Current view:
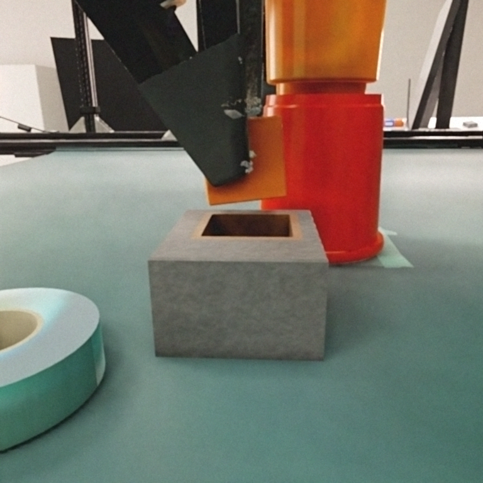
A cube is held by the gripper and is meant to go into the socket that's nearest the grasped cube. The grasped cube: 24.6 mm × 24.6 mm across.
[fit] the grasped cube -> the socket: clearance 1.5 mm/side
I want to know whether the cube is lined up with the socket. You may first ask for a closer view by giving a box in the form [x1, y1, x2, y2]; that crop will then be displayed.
[140, 100, 320, 280]
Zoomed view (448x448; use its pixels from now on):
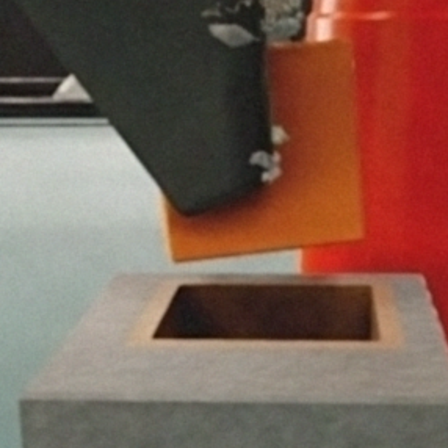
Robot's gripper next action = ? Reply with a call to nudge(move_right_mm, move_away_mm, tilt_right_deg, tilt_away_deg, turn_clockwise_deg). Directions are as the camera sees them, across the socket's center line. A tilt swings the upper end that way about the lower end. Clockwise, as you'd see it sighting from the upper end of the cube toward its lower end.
nudge(1.5, -8.0, 5, -2, 10)
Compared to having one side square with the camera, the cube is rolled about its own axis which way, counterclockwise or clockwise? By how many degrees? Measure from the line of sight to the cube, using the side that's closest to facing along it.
counterclockwise, 6 deg
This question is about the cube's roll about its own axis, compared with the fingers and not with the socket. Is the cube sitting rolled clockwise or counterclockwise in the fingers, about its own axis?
counterclockwise
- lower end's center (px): x=258, y=238
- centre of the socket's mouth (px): x=270, y=310
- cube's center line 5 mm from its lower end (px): x=254, y=201
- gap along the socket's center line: 7.9 mm
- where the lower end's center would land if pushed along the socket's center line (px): x=258, y=294
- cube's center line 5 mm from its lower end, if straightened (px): x=257, y=201
